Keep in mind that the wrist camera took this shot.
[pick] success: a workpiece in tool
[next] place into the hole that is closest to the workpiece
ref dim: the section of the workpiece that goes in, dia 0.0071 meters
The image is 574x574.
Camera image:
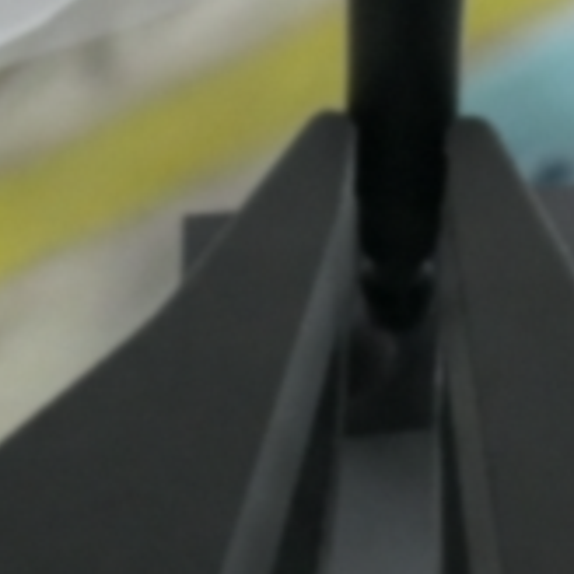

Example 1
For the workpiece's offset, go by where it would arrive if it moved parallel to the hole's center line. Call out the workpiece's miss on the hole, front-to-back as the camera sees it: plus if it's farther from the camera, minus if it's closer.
+2 mm
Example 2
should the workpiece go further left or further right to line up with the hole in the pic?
further left
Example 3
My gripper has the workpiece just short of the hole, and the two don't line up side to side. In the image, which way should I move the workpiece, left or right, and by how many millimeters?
Left, 5 mm
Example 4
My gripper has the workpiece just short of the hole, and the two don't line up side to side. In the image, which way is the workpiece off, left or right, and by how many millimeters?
Right, 5 mm
